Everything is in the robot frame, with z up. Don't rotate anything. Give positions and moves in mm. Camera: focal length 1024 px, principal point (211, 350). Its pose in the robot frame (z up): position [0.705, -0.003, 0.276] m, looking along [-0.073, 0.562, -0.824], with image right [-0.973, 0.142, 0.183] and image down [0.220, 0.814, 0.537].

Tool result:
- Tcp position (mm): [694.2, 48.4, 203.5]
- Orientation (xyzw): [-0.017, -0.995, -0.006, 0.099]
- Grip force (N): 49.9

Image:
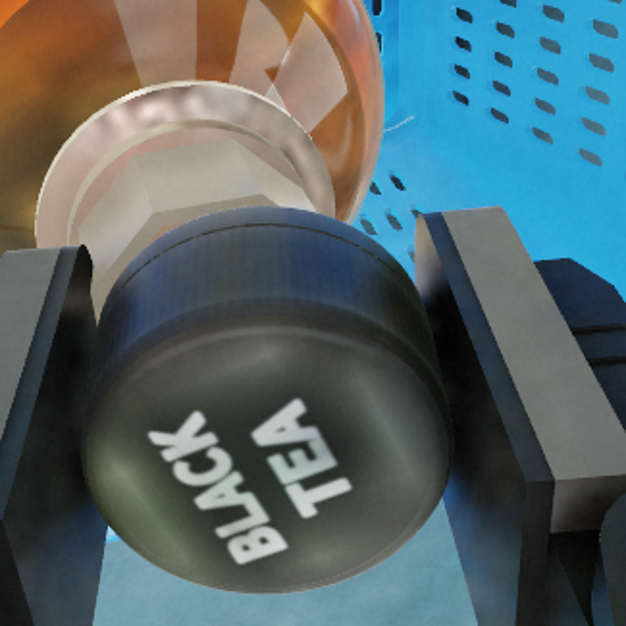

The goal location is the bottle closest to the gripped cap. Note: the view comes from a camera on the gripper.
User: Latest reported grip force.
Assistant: 49.9 N
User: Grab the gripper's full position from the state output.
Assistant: [694.2, 48.4, 203.5]
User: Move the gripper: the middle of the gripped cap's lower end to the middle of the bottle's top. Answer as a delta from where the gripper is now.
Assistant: [2.8, -2.6, -3.8]
